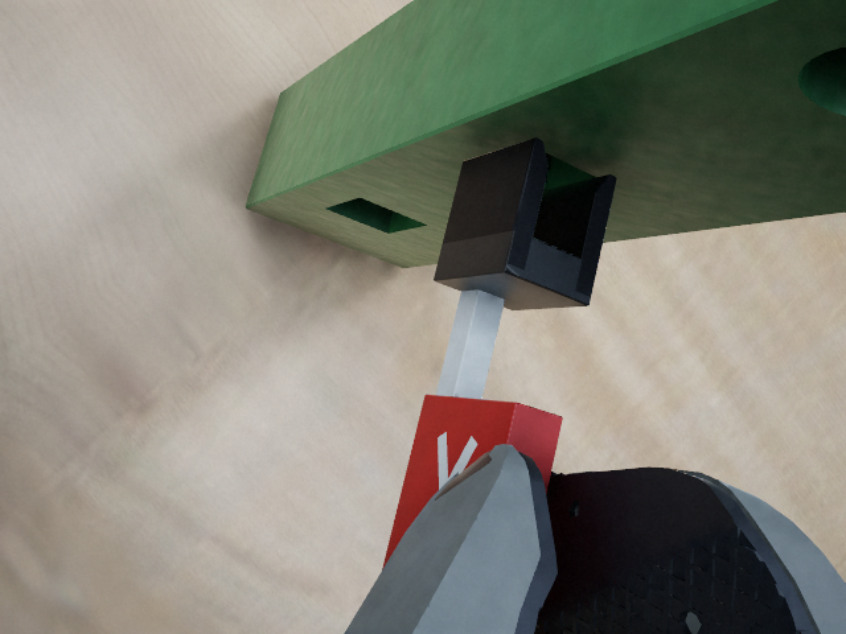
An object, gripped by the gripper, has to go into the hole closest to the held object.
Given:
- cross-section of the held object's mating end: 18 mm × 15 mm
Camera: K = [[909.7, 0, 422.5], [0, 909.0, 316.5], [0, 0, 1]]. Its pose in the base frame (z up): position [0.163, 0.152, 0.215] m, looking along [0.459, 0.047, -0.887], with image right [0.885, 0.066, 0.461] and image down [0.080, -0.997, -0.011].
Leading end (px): (537, 168)
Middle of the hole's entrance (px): (535, 175)
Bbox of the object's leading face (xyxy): [462, 136, 618, 195]
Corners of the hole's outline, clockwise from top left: (461, 165), (528, 144), (614, 186), (540, 201)
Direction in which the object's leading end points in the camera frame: [0.24, -0.96, 0.17]
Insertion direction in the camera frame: [0.26, -0.95, 0.15]
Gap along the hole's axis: 2.0 mm
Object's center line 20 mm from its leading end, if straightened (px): (503, 299)
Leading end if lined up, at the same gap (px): (531, 187)
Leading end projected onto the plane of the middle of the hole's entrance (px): (541, 155)
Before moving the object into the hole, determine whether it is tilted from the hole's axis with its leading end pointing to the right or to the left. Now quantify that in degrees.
1 degree left
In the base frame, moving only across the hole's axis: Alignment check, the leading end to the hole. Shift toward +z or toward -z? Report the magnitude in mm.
8.1 mm -z
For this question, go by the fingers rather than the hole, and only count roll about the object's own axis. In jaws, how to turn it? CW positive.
-3°
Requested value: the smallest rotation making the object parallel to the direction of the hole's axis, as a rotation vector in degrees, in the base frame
[2, 0, -1]
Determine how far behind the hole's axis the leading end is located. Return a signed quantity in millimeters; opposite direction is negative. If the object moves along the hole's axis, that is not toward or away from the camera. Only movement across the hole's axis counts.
-9.3
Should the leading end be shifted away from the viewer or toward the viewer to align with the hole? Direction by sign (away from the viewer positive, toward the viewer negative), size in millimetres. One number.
9.3
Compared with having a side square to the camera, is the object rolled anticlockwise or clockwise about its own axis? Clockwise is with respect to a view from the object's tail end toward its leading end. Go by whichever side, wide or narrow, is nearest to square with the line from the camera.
Clockwise
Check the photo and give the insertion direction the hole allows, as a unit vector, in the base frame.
[0.22, 0.97, 0.00]
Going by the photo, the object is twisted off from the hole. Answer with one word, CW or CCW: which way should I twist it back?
CCW
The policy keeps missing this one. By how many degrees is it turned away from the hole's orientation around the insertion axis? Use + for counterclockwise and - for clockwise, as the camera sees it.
-2°
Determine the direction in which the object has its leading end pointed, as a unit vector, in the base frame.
[0.21, 0.98, -0.03]
